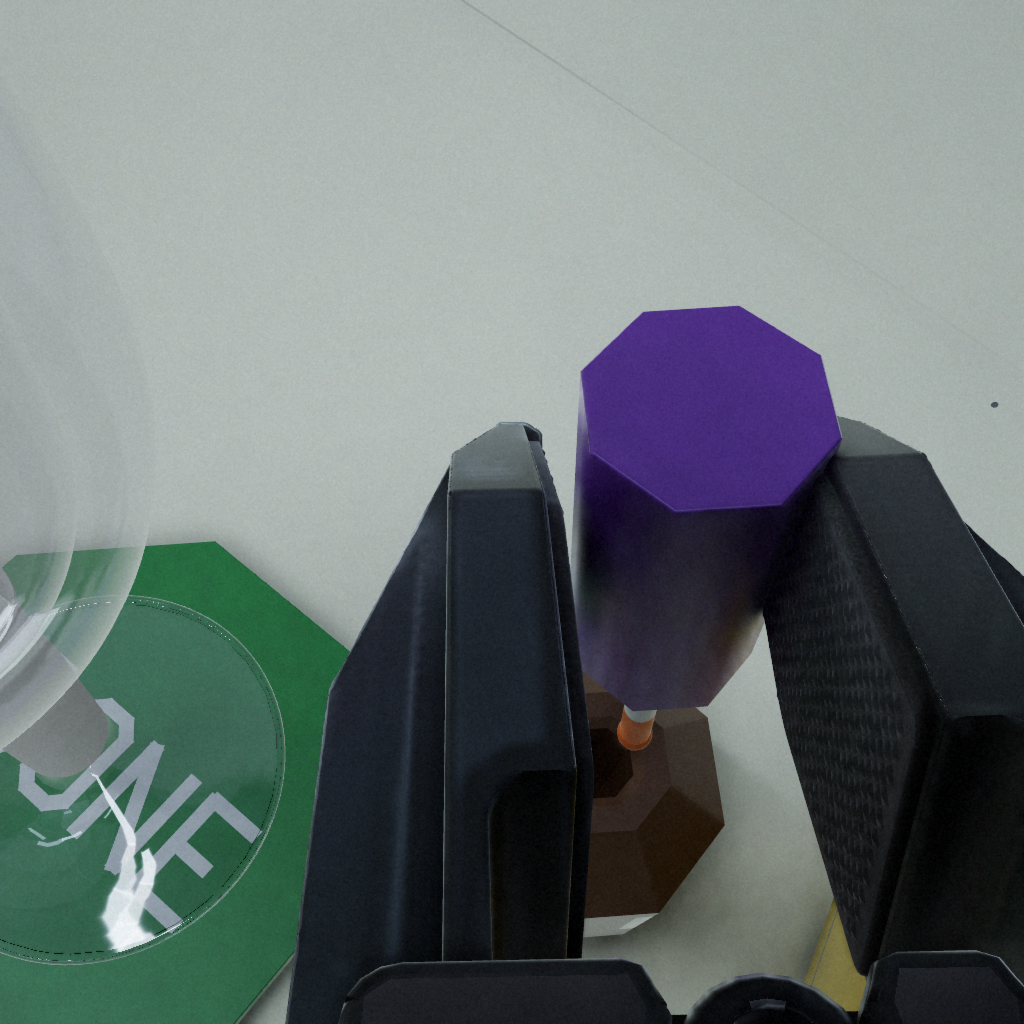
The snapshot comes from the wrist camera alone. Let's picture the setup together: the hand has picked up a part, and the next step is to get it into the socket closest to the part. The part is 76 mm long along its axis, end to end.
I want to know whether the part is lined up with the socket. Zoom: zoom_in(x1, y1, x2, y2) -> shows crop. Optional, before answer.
zoom_in(470, 670, 730, 930)
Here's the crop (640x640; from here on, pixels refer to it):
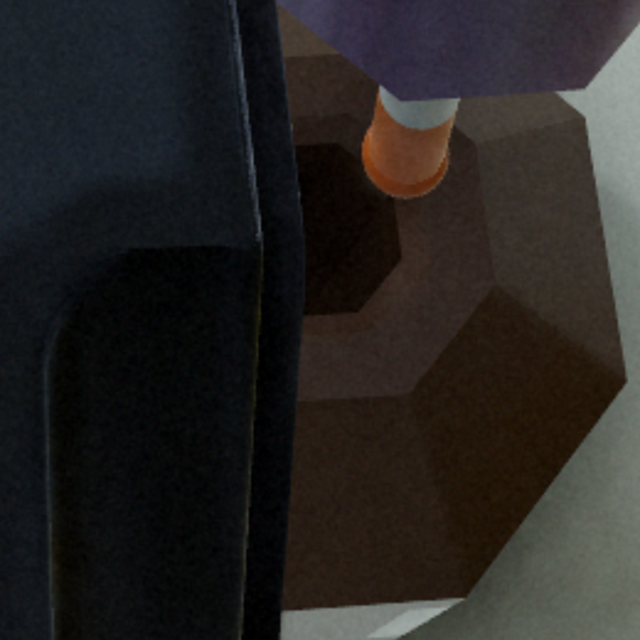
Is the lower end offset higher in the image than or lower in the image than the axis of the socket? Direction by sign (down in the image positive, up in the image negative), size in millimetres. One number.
4
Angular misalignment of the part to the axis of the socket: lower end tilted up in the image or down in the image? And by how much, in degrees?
3° down
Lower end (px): [402, 167]
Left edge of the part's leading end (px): [362, 168]
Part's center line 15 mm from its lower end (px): [424, 69]
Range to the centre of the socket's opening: 17.8 cm
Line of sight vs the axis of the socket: 16°
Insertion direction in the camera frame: [-0.08, 0.44, 0.89]
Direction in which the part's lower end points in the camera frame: [0.02, 0.50, 0.87]
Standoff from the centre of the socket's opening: 29 mm
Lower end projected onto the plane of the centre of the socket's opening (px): [320, 286]
